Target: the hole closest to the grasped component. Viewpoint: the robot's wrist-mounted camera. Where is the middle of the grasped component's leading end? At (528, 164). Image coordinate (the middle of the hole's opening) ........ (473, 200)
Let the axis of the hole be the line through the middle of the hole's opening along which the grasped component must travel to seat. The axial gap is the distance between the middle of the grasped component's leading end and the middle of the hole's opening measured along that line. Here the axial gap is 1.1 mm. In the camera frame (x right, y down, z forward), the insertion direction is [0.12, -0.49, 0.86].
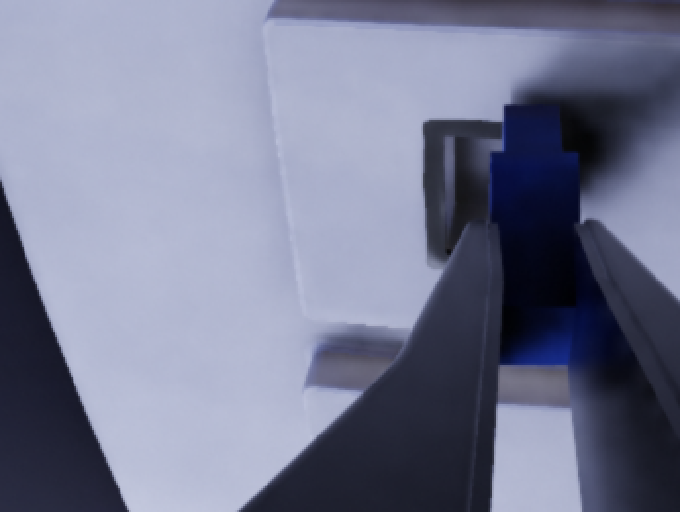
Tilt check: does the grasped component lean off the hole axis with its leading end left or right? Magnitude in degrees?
Left, 5 deg
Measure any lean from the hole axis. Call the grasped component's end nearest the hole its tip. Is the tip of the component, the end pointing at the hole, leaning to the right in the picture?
No
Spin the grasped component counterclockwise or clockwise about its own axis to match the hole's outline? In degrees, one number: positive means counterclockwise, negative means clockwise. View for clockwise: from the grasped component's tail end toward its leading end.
0
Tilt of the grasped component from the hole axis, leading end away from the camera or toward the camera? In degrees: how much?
Toward, 4 deg
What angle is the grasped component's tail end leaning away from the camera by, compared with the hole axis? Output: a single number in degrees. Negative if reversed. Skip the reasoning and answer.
4
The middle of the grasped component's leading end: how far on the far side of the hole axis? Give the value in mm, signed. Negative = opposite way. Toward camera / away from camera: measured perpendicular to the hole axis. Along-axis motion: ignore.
-7.6
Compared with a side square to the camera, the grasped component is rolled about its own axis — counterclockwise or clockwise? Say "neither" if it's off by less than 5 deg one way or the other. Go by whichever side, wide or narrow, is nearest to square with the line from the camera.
neither
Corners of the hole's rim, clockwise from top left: (442, 135), (505, 139), (501, 258), (444, 254)
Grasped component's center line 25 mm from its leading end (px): (533, 328)
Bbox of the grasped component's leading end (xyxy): [500, 104, 559, 218]
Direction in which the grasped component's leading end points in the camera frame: [0.03, -0.56, 0.83]
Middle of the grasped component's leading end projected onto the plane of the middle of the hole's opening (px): (529, 158)
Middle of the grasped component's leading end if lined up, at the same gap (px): (472, 206)
